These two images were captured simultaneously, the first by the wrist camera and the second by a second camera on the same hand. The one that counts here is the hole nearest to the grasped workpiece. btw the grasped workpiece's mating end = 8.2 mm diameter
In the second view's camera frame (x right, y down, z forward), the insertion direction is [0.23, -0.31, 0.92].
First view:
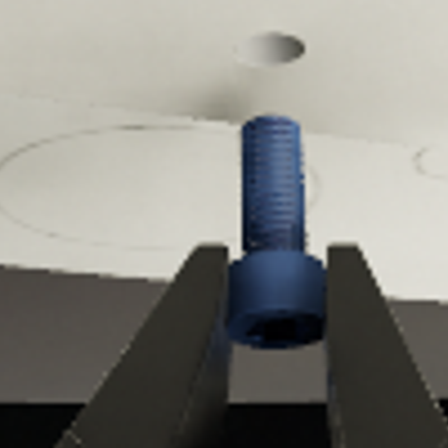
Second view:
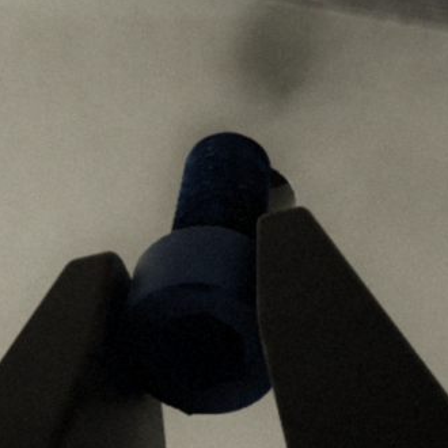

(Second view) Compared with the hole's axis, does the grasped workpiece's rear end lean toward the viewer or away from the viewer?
Away

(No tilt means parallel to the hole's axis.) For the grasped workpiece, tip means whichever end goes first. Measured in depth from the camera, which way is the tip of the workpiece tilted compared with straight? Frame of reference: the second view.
Toward the camera
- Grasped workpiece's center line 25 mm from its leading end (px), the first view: [277, 306]
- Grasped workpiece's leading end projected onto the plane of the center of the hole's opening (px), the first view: [267, 77]
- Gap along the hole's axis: 7.9 mm
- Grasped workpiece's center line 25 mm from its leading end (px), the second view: [204, 325]

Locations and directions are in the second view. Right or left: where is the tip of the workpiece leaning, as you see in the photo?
left
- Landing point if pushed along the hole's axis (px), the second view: [237, 136]
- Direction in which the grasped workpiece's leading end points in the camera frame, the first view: [-0.02, -0.85, 0.53]
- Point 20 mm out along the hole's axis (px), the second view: [229, 297]
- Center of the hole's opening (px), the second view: [252, 203]

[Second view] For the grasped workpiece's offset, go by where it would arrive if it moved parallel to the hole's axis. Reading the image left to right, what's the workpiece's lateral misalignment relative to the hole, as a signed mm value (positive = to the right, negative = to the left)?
-3.2 mm
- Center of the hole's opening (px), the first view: [269, 50]
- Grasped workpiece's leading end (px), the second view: [228, 166]
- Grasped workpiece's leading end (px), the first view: [270, 131]
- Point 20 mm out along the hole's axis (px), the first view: [277, 196]

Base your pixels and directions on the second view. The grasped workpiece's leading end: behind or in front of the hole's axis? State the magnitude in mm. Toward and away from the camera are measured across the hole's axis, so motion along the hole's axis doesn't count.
In front, 6.9 mm

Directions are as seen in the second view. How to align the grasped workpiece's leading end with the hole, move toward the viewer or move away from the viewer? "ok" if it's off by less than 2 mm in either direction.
Away
